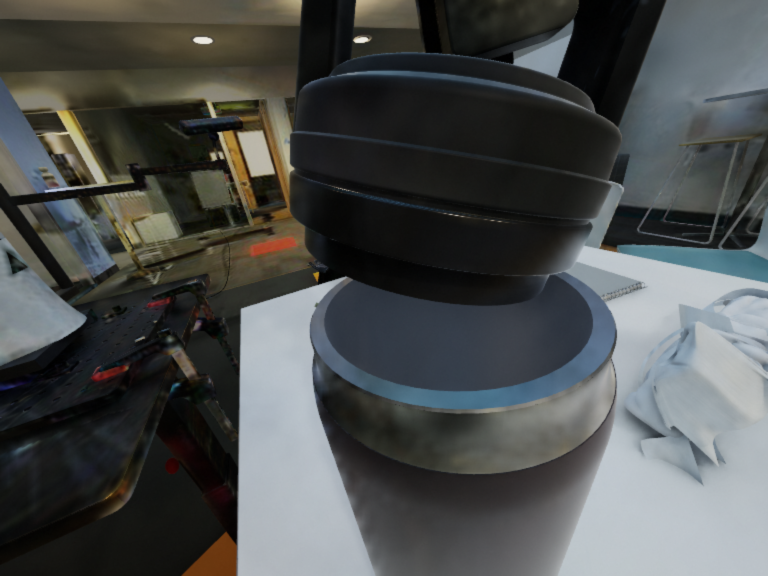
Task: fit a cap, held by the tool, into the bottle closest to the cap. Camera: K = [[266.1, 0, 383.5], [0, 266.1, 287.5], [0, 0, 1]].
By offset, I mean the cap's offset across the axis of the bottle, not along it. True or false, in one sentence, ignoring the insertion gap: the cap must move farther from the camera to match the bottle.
False, it must not move farther from the camera.

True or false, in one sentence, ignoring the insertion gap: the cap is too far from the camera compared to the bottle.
True, it is too far from the camera.

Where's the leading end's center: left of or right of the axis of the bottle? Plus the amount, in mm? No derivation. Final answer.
Left, 6 mm

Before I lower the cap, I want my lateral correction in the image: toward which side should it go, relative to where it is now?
The right.

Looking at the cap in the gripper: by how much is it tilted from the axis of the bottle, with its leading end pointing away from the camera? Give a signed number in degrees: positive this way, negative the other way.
-3

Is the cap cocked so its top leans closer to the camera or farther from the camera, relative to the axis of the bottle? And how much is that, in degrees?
Farther, 3°

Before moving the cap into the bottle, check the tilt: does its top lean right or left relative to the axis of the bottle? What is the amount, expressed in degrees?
Right, 16°

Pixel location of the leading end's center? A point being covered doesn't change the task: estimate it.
(421, 248)

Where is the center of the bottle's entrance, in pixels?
(443, 296)

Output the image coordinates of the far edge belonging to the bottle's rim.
(438, 254)

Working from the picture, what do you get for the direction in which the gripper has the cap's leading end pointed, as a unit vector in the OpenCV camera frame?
[-0.15, 0.89, 0.43]

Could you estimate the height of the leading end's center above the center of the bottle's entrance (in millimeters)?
12 mm

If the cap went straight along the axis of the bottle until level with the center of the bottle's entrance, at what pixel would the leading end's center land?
(423, 282)

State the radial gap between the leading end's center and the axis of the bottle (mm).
11 mm
